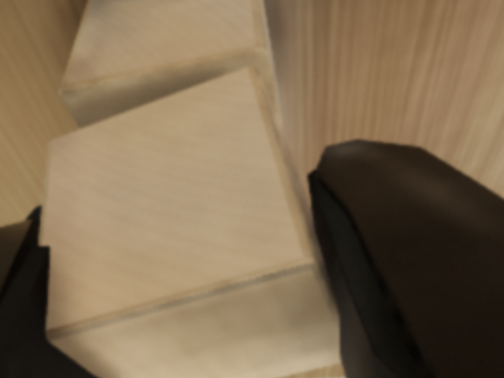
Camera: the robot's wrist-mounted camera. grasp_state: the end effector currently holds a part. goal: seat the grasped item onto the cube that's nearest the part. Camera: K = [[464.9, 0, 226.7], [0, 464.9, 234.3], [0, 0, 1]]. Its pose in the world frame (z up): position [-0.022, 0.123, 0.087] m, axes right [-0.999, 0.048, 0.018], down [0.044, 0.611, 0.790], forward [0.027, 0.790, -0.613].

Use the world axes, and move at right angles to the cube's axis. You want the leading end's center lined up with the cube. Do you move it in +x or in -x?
+x
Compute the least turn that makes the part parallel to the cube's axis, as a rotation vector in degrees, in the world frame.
[2, 6, 0]
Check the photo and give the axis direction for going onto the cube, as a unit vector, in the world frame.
[0.00, 0.00, -1.00]
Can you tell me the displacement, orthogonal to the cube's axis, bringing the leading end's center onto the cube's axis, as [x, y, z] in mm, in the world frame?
[0.9, 0.0, 0.0]
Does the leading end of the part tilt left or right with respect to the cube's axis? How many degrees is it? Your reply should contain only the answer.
left, 6°
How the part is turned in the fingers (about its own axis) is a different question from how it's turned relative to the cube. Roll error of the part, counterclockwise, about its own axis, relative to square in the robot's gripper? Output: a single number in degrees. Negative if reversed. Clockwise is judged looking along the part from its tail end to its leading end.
9
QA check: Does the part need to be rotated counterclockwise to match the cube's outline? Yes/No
No
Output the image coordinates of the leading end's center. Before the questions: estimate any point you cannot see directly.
x=192, y=172
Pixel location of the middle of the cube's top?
x=187, y=149
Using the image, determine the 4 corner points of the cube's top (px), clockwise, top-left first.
x=53, y=92, x=270, y=47, x=292, y=193, x=130, y=219
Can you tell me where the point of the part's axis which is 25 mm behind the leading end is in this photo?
x=208, y=316
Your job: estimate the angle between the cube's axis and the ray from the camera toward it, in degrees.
42°
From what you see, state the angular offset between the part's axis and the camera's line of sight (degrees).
46°
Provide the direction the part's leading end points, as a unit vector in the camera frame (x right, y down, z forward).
[-0.13, -0.80, 0.58]
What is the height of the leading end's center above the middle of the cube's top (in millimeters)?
5.4 mm
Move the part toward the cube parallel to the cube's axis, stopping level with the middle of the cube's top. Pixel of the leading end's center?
x=193, y=148
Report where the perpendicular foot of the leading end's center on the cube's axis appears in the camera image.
x=186, y=172
